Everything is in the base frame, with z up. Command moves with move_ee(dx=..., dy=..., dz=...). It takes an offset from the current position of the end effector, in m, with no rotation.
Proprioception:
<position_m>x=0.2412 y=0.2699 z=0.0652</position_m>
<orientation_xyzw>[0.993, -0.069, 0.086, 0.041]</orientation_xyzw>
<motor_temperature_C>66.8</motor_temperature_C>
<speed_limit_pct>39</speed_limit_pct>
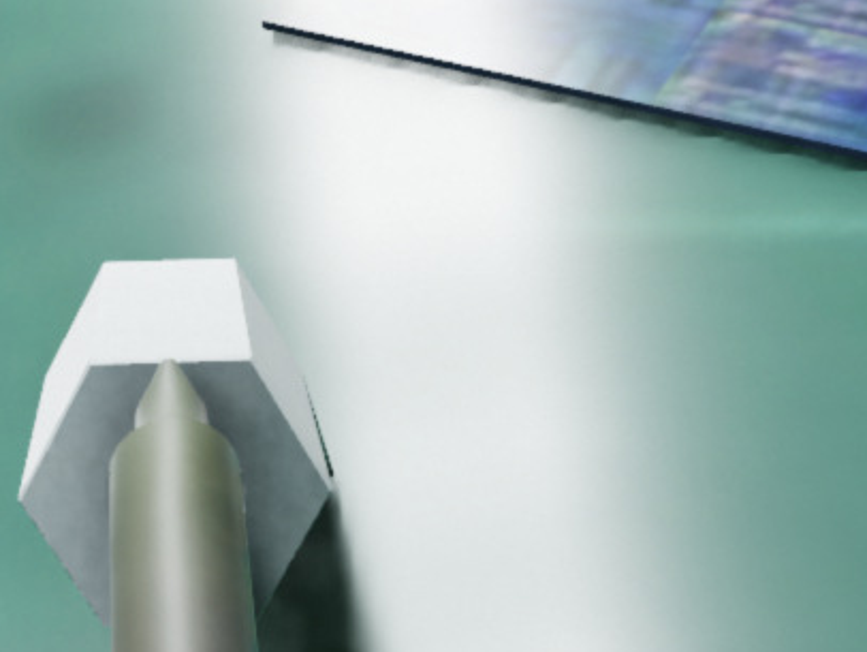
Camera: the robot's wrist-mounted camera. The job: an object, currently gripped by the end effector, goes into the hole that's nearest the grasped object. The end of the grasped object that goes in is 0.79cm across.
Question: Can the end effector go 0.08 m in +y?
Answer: move_ee(dx=0.0000, dy=0.0800, dz=0.0000)

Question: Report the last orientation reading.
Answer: [0.993, -0.069, 0.086, 0.041]
